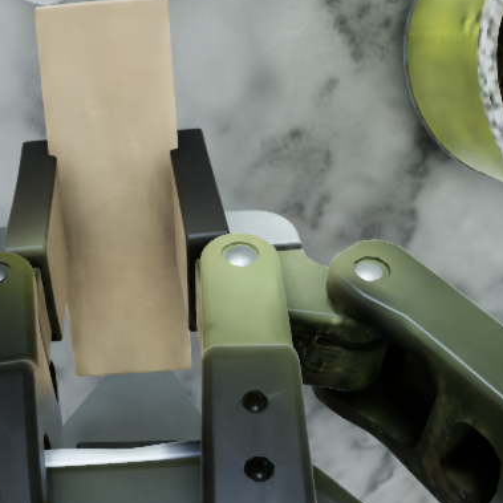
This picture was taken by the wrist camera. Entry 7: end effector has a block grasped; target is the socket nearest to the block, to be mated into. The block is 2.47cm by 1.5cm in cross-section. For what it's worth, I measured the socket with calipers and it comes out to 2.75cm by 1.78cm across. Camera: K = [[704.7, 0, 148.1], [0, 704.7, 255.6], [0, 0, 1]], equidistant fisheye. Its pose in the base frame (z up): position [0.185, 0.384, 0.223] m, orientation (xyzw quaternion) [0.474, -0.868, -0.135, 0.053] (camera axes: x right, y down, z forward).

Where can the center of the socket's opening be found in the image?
(129, 460)

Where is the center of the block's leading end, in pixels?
(133, 358)

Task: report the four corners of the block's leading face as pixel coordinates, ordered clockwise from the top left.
(81, 346), (187, 339), (192, 370), (75, 378)

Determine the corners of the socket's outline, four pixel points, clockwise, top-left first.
(77, 442), (187, 439), (188, 480), (67, 482)

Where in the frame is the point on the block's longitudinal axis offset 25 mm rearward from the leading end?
(124, 251)

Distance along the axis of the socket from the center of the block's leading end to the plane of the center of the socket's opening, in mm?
27.0 mm

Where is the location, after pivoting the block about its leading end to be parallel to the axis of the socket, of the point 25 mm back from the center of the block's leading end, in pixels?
(126, 249)

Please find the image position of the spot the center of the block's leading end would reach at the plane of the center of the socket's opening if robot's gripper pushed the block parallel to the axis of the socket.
(141, 460)

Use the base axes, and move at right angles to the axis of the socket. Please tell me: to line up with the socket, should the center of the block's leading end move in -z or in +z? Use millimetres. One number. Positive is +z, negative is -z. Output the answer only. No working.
-0.1

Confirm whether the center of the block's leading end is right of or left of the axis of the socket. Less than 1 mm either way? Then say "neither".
right

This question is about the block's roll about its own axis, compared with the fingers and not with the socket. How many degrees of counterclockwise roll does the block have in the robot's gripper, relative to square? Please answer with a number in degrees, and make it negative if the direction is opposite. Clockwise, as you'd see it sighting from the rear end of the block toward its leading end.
-1

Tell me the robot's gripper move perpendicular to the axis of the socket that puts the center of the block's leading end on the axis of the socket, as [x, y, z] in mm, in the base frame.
[1.3, 2.3, -0.1]

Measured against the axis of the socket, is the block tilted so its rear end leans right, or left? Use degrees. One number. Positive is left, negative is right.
1

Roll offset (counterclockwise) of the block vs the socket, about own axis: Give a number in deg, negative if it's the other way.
3

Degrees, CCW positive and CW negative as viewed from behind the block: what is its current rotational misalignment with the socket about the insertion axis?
3°

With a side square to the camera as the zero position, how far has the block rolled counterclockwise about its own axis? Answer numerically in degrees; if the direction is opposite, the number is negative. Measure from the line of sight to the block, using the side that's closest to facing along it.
-3

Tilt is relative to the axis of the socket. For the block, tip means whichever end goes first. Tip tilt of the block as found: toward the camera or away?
As found, the tip is tilted 3° away from the camera.

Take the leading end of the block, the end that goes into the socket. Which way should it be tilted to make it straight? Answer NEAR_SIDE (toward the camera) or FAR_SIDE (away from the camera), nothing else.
NEAR_SIDE
